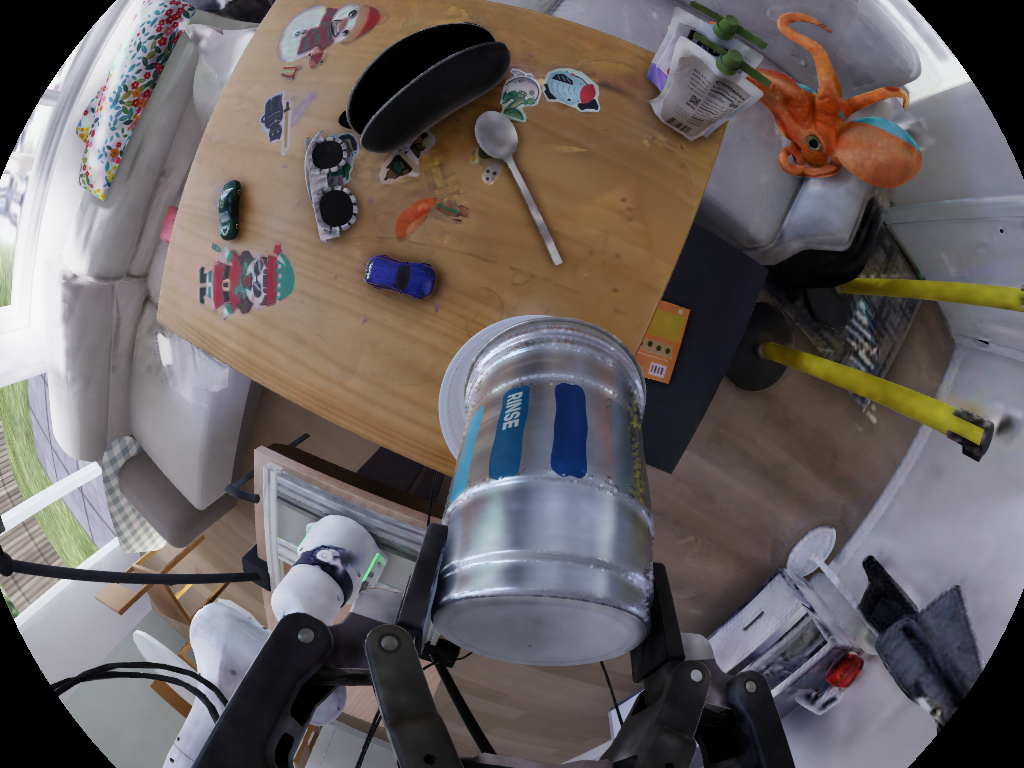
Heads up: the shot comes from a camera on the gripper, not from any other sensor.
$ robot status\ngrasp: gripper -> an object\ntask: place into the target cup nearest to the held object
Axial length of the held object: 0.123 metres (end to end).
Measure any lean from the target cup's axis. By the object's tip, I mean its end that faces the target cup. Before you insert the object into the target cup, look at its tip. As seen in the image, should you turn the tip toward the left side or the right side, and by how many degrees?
The left side, 5 degrees
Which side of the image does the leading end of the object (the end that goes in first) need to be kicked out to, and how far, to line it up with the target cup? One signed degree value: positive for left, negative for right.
5°
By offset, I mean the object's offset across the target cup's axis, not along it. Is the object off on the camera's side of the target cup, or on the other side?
the camera's side
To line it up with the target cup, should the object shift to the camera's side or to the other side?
the other side
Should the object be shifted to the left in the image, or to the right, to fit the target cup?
It should be shifted to the left.
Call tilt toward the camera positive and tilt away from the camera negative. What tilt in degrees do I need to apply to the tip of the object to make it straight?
-18°
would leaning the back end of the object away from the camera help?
no
